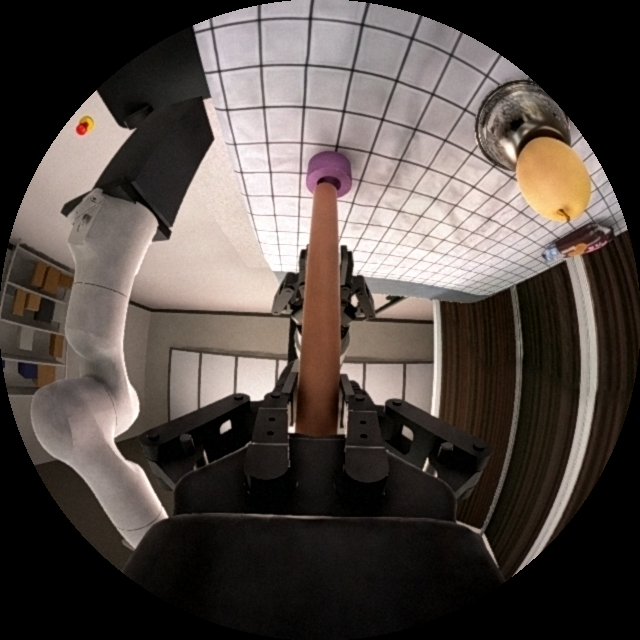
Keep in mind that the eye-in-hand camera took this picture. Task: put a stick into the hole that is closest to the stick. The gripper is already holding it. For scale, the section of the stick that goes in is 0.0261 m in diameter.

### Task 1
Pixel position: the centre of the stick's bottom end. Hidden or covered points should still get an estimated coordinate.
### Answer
(325, 191)
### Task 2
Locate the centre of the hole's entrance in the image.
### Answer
(328, 184)
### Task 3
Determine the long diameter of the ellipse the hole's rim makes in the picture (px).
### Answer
25
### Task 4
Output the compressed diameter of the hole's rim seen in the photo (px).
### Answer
17
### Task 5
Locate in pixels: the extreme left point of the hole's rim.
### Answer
(316, 184)
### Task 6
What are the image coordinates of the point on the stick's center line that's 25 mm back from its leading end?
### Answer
(324, 203)
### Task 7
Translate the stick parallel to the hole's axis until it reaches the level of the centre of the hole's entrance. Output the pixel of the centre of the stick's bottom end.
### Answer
(325, 185)
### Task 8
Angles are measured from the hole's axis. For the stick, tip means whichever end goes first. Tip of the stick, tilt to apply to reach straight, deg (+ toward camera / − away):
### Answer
13.3°
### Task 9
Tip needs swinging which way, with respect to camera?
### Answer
Toward the camera.
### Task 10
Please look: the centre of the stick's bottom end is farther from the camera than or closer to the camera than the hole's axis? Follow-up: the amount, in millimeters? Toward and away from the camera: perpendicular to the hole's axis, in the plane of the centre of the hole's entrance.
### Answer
2.1 mm farther
